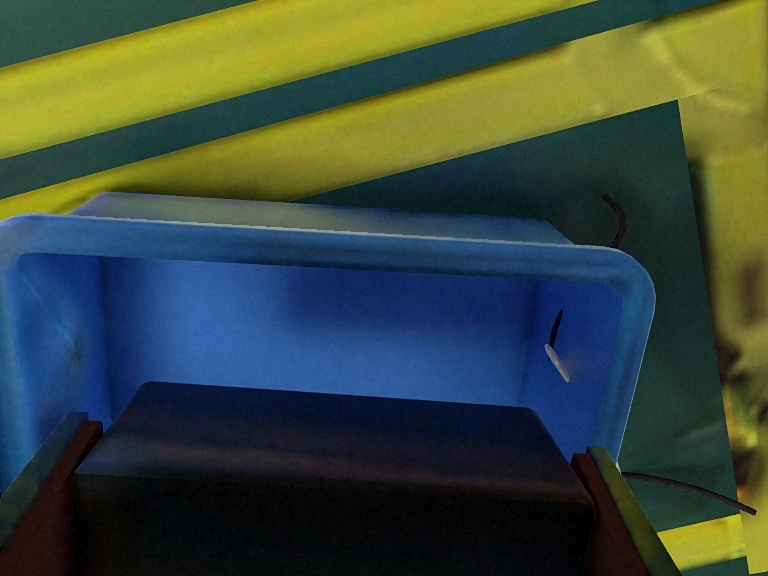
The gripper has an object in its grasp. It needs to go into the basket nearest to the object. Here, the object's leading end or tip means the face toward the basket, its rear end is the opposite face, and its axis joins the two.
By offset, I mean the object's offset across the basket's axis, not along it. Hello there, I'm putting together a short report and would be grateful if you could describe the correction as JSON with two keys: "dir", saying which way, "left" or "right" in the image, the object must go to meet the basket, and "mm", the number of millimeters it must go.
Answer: {"dir": "left", "mm": 4.7}
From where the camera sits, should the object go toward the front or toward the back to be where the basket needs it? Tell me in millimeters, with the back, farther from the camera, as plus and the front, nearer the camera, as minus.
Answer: +3.5 mm
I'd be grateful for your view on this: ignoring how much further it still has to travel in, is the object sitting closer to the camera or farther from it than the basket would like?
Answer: closer
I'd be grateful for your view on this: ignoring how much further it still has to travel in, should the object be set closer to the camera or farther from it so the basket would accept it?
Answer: farther
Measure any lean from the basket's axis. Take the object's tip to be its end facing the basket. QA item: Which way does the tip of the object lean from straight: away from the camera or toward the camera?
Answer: The tip leans 9° away from the camera.
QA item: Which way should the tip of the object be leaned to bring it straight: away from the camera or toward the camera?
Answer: The tip should be leaned 9° toward the camera.
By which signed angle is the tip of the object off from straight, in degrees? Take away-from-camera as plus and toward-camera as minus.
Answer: +9°
